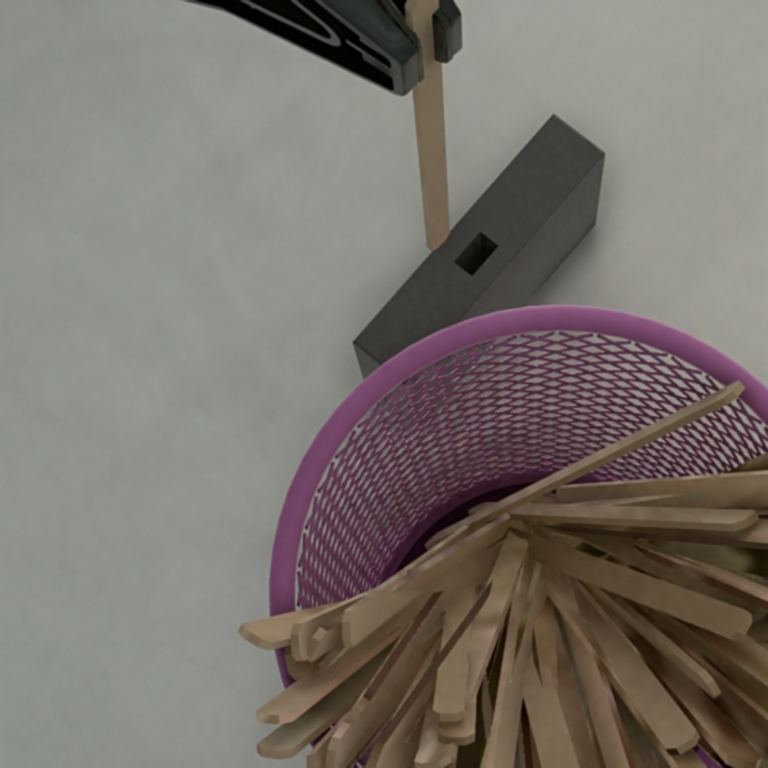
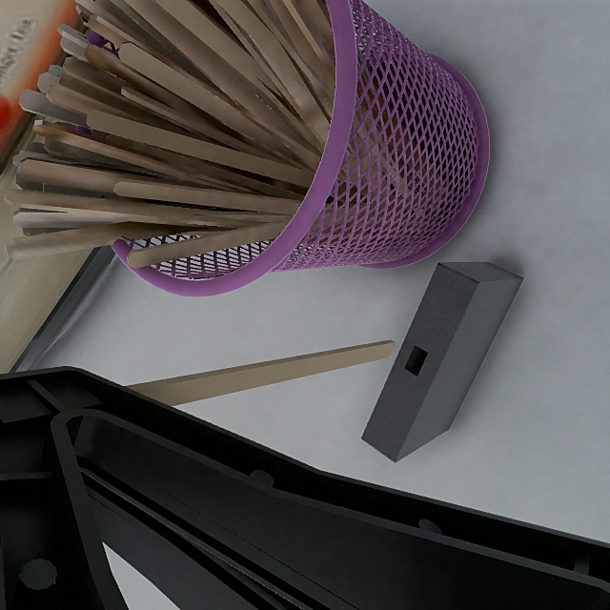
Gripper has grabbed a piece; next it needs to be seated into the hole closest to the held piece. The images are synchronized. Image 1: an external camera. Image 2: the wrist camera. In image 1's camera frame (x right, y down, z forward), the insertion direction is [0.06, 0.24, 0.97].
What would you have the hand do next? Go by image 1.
Roll the piece 3.6° counterclockwise, as seen from its rear end. Move the piece 7 mm right and 5 mm farther from the camera. Then push it straight in.
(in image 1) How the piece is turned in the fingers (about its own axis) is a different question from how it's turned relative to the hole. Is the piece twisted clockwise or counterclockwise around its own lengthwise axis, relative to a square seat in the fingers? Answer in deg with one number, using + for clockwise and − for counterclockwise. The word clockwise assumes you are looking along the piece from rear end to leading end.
0.3
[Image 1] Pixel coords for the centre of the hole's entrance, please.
(476, 253)
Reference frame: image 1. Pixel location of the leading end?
(438, 242)
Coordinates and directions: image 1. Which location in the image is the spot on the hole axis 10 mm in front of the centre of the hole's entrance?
(475, 237)
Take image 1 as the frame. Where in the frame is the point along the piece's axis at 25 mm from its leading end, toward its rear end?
(435, 199)
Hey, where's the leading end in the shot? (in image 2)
(392, 348)
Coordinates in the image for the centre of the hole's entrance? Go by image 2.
(416, 360)
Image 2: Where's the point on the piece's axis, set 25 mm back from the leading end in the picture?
(336, 359)
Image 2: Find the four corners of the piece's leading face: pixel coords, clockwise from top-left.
(394, 339), (398, 341), (389, 357), (386, 354)
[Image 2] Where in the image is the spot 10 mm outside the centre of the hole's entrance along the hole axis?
(400, 365)
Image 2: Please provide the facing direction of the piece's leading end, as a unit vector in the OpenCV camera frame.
[0.60, -0.04, 0.80]
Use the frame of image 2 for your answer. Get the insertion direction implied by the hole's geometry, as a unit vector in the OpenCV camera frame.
[0.59, -0.06, 0.81]
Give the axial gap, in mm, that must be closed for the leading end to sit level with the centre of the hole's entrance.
24 mm
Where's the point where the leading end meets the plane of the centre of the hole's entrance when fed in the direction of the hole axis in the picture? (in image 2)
(431, 337)
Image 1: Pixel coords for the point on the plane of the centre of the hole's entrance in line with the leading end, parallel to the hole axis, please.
(442, 282)
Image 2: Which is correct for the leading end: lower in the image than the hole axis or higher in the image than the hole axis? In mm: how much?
5 mm higher
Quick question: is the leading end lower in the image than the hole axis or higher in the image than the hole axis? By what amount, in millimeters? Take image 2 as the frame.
5 mm higher
